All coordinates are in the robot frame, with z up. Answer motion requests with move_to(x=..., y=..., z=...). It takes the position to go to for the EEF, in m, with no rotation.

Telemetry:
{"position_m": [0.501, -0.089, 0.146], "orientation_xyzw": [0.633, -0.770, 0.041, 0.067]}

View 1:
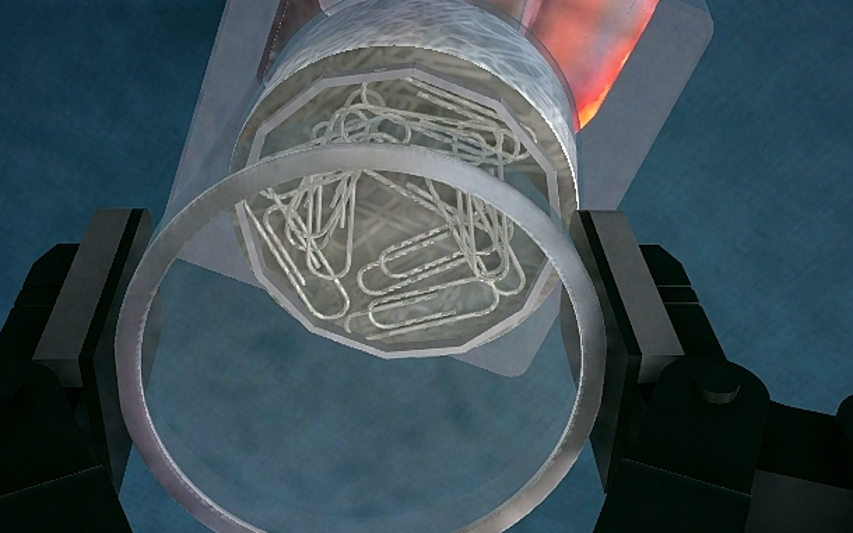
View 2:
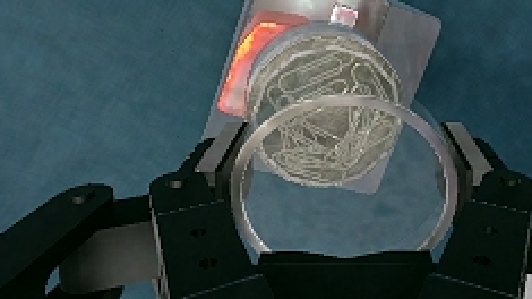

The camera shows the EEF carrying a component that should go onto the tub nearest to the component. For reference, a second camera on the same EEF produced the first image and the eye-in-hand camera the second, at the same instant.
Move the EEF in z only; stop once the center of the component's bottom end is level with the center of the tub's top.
move_to(x=0.501, y=-0.089, z=0.110)
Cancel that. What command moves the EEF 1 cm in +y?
move_to(x=0.501, y=-0.079, z=0.146)
